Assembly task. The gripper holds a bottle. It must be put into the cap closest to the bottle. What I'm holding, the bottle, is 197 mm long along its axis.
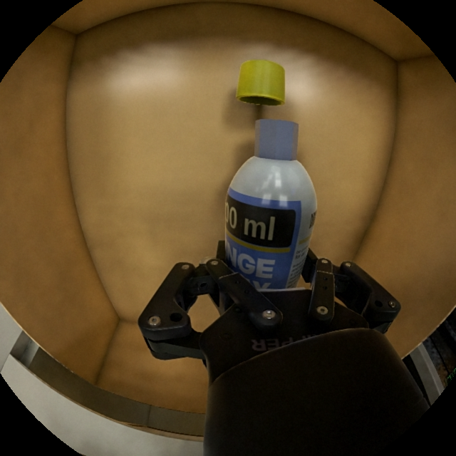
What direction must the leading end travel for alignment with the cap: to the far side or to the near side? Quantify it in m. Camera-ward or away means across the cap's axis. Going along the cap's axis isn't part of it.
Unclear from this view: somewhere between 0.0050 m to the near side and 0.0110 m to the far side. I'd look again from closer, or from another side.

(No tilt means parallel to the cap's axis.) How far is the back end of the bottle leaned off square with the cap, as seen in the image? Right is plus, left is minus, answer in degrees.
4°

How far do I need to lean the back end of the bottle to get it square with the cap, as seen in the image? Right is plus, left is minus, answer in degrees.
-4°

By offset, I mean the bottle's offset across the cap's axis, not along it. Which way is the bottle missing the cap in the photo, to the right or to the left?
It's missing it to the right.

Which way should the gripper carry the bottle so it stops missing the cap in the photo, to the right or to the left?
It should carry it to the left.

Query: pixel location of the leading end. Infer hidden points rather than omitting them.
[277, 121]

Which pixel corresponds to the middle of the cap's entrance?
[260, 101]

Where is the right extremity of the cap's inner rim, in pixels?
[281, 103]

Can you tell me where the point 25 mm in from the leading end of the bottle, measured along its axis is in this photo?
[275, 158]

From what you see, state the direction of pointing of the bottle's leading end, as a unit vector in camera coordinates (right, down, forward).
[0.01, -0.89, -0.46]

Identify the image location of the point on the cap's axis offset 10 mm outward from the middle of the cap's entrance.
[259, 114]

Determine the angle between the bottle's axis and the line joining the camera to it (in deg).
84

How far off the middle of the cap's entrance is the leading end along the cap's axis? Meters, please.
0.0145 m

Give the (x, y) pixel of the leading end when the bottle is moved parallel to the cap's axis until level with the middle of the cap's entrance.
[279, 101]
